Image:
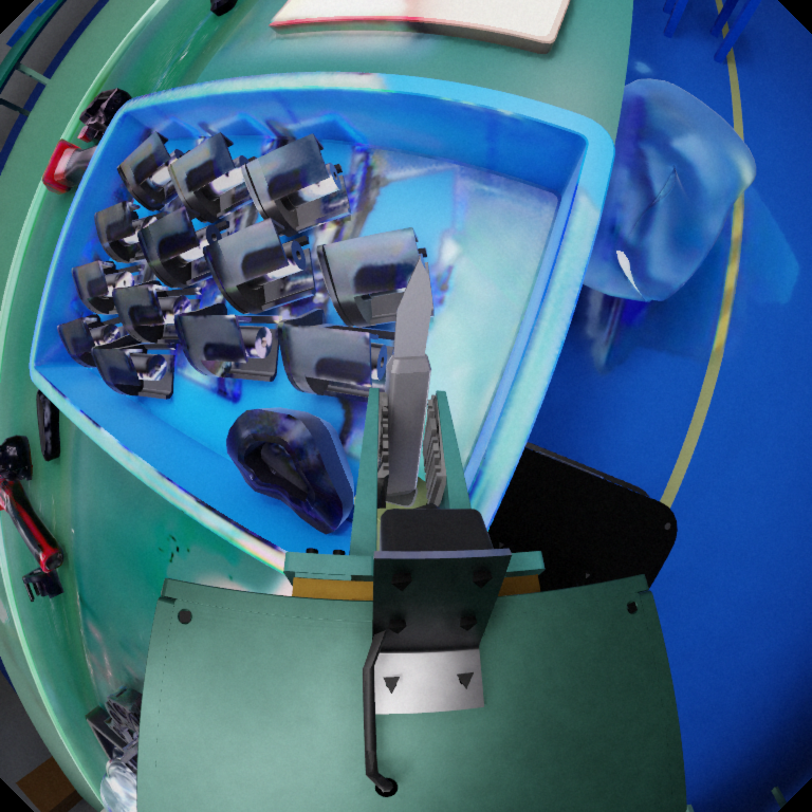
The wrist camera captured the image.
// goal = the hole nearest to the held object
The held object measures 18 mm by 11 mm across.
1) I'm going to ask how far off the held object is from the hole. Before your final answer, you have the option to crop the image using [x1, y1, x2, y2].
[300, 360, 480, 540]
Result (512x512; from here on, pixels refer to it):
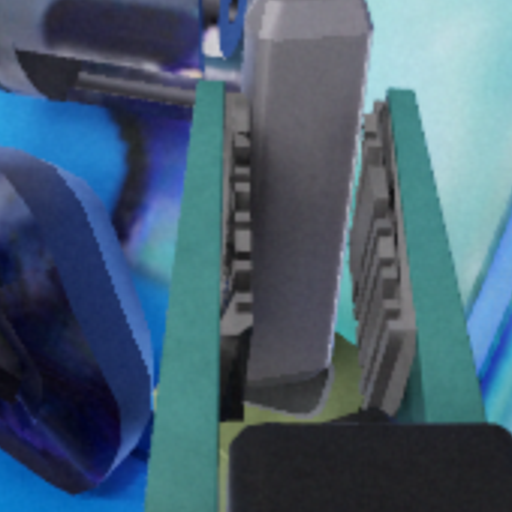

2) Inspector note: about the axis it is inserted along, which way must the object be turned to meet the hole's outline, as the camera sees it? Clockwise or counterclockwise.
clockwise

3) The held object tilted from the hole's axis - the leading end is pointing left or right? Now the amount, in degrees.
0°

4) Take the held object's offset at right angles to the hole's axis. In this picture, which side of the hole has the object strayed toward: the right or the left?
It has strayed toward the right.

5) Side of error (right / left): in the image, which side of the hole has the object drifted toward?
Right

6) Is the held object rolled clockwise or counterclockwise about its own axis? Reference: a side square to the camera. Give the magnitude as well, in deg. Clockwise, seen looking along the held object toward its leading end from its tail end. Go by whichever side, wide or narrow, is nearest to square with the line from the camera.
counterclockwise, 20°

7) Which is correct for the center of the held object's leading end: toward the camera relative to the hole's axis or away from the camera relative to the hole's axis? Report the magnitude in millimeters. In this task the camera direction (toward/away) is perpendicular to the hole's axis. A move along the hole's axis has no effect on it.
toward, 0.7 mm

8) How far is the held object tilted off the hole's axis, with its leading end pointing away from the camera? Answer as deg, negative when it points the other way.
-3

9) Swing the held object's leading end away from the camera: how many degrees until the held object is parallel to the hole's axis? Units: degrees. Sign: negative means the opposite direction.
3
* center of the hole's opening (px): [267, 375]
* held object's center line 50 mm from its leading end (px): [298, 141]
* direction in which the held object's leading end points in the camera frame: [-0.08, 0.84, 0.54]
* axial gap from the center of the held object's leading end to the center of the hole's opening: 3.1 mm
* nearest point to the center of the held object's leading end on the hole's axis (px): [268, 364]
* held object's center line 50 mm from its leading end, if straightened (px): [297, 150]
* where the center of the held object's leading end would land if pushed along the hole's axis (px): [276, 379]
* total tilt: 3°
